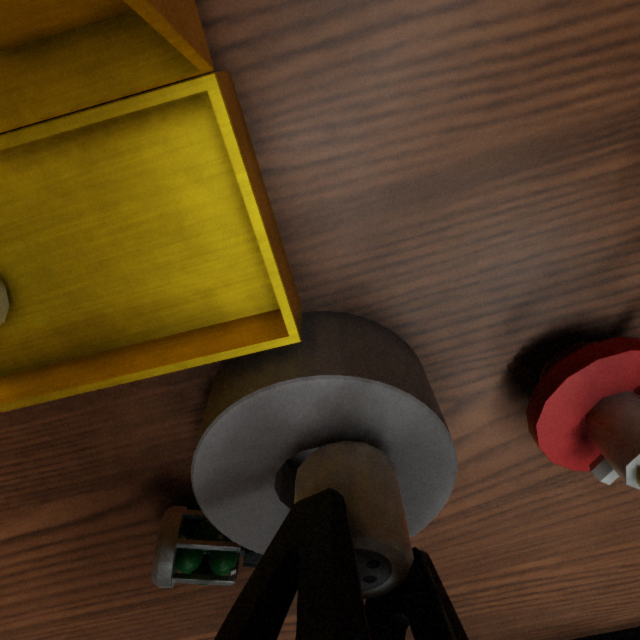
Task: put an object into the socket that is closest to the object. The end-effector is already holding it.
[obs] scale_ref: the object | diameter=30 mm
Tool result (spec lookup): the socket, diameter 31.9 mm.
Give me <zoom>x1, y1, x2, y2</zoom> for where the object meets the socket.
<zoom>220, 360, 500, 640</zoom>
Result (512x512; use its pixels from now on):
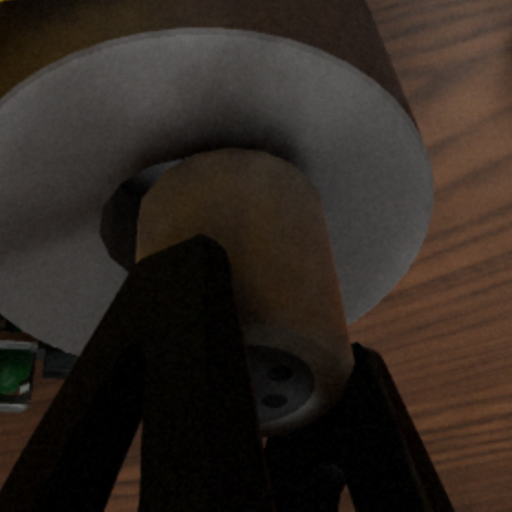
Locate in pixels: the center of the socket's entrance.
[192, 226]
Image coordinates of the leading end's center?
[230, 207]
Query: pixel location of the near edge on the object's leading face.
[225, 143]
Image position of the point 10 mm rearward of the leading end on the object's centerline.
[234, 259]
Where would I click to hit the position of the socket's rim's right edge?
[286, 218]
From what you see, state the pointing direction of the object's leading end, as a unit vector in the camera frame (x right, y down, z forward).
[-0.02, -0.52, 0.85]
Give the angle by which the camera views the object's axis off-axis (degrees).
50
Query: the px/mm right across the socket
5.8
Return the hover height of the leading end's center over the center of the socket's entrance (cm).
0.35
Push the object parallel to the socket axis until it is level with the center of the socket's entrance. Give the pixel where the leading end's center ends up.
[228, 190]
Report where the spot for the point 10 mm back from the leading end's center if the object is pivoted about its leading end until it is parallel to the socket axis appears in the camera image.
[236, 257]
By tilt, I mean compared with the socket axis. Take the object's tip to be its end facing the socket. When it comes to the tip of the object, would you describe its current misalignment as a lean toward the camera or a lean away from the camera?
Toward
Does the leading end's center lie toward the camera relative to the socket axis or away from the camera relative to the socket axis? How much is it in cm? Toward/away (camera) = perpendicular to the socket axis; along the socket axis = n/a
0.79 cm toward
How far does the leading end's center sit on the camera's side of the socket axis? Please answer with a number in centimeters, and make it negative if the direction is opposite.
0.79
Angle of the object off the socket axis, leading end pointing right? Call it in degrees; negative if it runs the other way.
2
